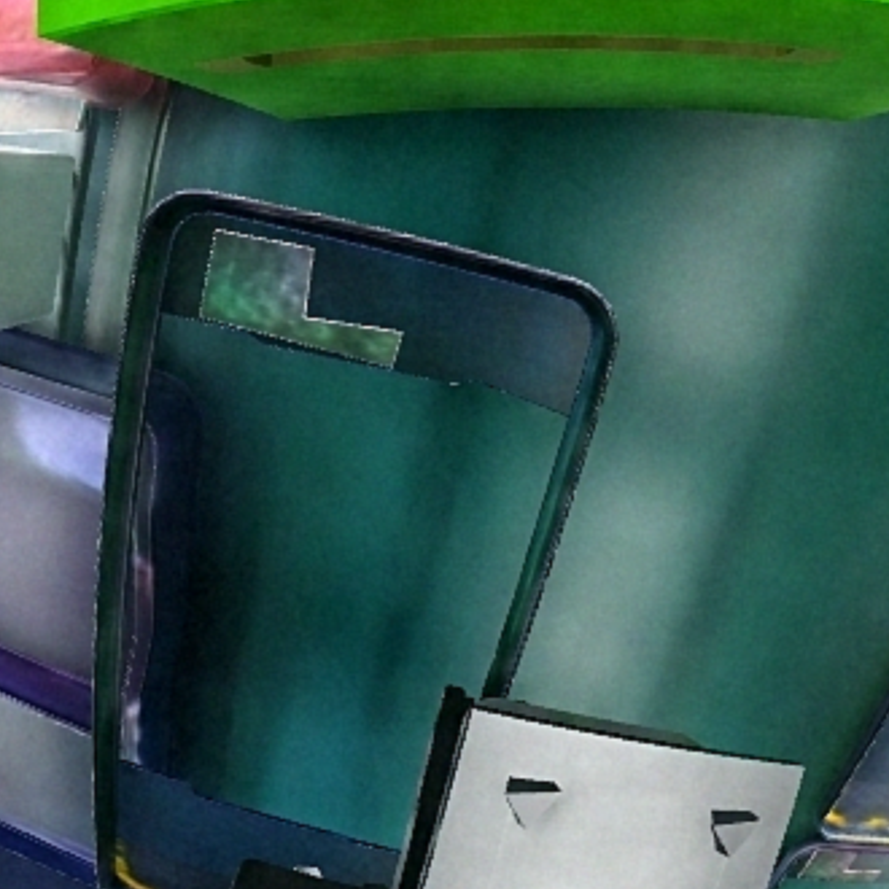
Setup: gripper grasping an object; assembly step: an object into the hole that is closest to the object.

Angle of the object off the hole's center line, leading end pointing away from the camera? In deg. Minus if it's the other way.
1
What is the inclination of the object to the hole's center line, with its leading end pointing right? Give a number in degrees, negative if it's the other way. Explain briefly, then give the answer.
Leading end at (385, 228)
50 mm back along its center line: (318, 527)
If it were straight, that would be at (400, 533)
The difference has a component of 80.0 px left
At about 5.91 px/mm, that's 80.0 / 5.91 = 13.5 mm
Its tail end leans asin(13.5 / 50) = 16° that way, so its leading end points right
=> 16
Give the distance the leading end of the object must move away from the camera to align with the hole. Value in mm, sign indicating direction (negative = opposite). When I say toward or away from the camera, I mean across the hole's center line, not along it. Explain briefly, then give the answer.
Leading end at (385, 228), hole at (519, 43)
Gap along the axis ≈ 26.3 mm
Pushed straight in, it lands at (380, 60)
Its miss has a component of 13.8 px farther from the camera
Scale that way ≈ 1.43 px/mm
Offset = 13.8 / 1.43 = 9.7 mm
=> -9.7
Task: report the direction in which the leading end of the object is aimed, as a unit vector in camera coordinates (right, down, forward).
[0.24, -0.94, -0.24]
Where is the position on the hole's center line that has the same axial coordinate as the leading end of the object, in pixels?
(523, 225)
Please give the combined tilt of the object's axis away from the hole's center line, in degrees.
16°
